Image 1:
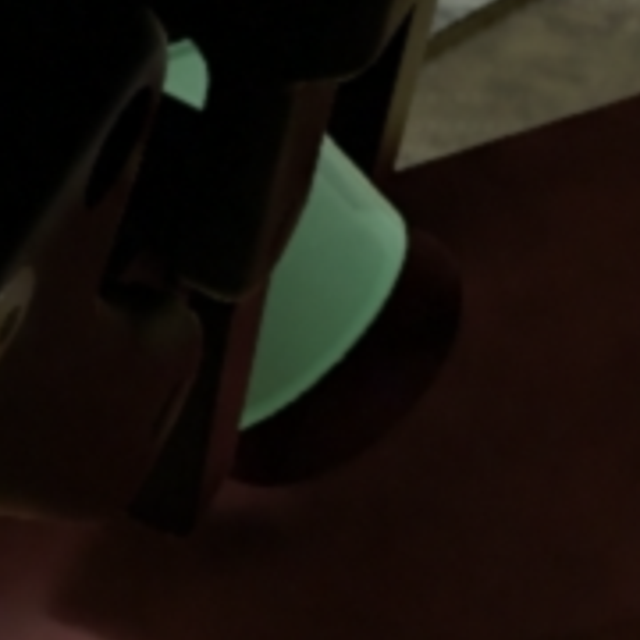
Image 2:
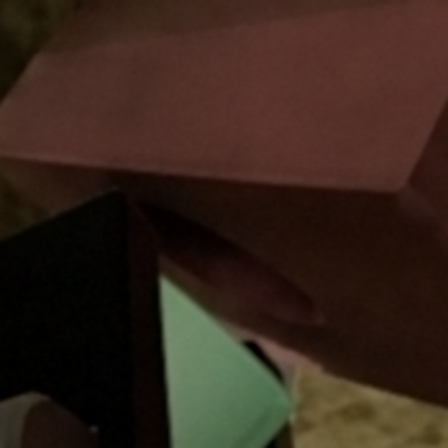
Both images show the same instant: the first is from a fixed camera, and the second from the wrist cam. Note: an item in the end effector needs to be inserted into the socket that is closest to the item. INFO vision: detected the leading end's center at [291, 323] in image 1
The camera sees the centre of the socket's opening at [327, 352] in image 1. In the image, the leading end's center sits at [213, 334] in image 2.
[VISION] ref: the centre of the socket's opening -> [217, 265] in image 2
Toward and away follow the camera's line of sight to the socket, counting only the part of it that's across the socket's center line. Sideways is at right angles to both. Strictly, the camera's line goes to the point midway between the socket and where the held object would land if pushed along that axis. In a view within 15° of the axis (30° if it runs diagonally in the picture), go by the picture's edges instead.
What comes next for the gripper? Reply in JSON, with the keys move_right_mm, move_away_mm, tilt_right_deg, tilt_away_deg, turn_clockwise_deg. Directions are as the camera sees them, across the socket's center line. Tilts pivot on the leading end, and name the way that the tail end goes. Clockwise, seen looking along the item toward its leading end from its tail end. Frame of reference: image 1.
{"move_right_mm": 0.4, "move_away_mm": 3.3, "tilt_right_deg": 0, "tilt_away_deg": -13, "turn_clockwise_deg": 0}
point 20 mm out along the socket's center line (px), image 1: [178, 203]
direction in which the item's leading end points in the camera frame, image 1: [0.57, 0.63, 0.53]
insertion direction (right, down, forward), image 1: [0.46, 0.54, 0.70]
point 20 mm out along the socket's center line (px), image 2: [124, 420]
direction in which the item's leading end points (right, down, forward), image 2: [0.66, -0.65, 0.38]
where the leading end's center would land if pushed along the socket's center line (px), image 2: [244, 280]
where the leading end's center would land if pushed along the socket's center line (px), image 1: [341, 373]
